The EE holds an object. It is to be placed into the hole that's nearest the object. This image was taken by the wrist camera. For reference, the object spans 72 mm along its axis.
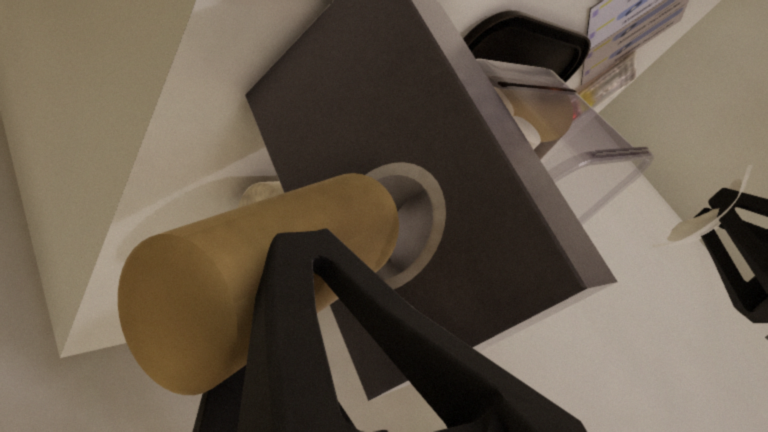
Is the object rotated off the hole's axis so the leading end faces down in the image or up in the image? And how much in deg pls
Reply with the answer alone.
18° up
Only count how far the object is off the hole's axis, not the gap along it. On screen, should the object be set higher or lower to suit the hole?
higher
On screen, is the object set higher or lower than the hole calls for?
lower
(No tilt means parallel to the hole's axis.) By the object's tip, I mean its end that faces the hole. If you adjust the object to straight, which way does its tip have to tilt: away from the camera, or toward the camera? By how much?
Toward the camera, 5 degrees
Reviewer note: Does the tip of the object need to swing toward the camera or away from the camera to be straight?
The tip needs to swing 5° toward the camera.
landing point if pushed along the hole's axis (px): (380,231)
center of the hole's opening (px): (382,228)
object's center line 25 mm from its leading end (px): (303,252)
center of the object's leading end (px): (349,228)
